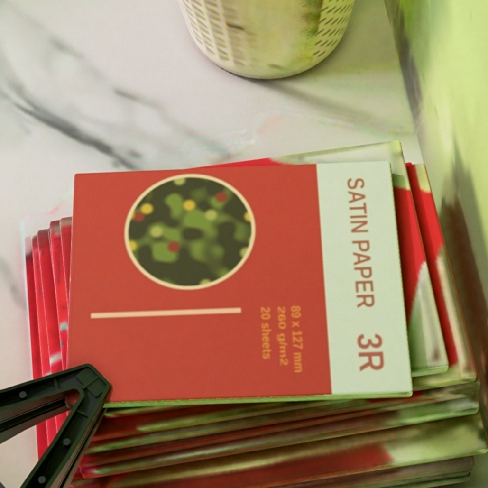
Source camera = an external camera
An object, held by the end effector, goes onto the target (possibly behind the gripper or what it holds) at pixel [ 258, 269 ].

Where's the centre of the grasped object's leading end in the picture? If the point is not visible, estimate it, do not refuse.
(235,283)

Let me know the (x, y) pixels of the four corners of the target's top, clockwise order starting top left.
(82,181), (400,137), (450,366), (101,414)

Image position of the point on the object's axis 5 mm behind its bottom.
(235,278)

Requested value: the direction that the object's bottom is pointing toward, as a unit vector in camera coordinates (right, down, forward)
[0.04, 0.47, 0.88]

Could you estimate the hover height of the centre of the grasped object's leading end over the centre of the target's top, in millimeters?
5.2 mm

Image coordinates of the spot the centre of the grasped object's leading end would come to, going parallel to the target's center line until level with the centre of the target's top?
(236,288)

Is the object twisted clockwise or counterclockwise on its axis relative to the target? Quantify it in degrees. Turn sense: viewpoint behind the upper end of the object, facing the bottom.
Clockwise, 5.7 degrees

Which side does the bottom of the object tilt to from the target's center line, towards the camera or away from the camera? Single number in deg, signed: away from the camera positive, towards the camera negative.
-1.1

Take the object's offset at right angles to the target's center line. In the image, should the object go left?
No

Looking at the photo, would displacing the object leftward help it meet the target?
No

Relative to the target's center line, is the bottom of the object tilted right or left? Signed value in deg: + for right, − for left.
-0.8

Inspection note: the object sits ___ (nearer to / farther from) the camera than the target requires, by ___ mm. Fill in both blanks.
Nearer to, 7.6 mm

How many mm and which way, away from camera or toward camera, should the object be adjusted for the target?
7.6 mm away from the camera.
